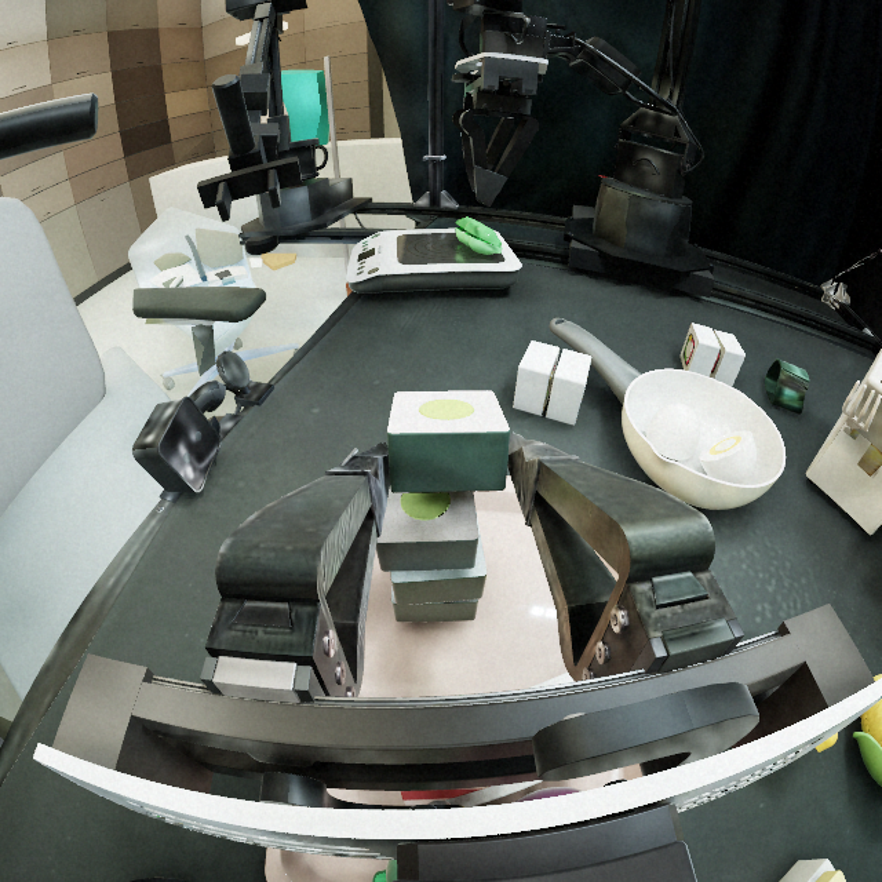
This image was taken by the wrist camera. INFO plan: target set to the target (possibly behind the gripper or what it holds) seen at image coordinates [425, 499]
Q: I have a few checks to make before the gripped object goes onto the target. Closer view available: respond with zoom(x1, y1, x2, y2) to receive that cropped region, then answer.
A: zoom(300, 350, 530, 580)
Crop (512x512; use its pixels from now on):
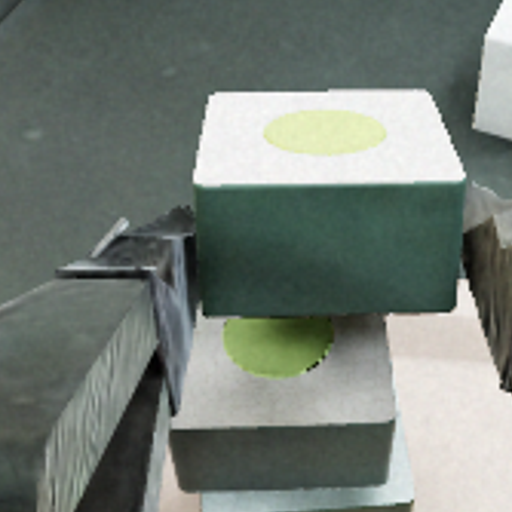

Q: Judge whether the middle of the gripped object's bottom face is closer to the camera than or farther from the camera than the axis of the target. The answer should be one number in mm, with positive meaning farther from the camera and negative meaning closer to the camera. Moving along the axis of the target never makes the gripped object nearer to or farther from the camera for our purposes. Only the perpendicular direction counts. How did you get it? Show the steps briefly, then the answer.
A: Bottom at [324, 256], target at [277, 332]
Gap along the axis ≈ 14.6 mm
Pushed straight on, it lands at [323, 316]
Its miss has a component of 15.7 px farther from the camera
Scale that way ≈ 4.62 px/mm
Offset = 15.7 / 4.62 = 3.4 mm
Answer: +3.4

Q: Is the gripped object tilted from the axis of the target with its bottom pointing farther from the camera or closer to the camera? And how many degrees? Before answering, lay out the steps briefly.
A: If it were straight, the gripped object would be seen about 43° from end-on
It's seen about 61° from end-on
Its rear end leans 61 - 43 = 18° farther from the camera, so its bottom points closer to the camera
Answer: Closer, 18°

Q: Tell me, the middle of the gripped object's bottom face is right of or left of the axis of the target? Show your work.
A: Bottom at [324, 256], target at [277, 332]
Gap along the axis ≈ 14.6 mm
Pushed straight on, it lands at [323, 316]
Its miss has a component of 45.8 px right
Scale that way ≈ 5.98 px/mm
Offset = 45.8 / 5.98 = 7.7 mm
Answer: Right

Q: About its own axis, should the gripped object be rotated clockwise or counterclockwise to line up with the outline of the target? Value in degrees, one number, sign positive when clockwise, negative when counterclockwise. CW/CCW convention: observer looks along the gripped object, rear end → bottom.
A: -1

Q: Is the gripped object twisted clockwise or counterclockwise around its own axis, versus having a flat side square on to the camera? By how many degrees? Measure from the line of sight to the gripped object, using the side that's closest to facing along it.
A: Counterclockwise, 3°
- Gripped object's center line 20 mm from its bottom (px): [324, 138]
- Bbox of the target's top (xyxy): [161, 247, 400, 429]
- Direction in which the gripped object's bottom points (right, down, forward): [0.00, 0.90, 0.43]
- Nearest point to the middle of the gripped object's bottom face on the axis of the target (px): [275, 273]
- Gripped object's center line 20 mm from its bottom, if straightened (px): [326, 161]
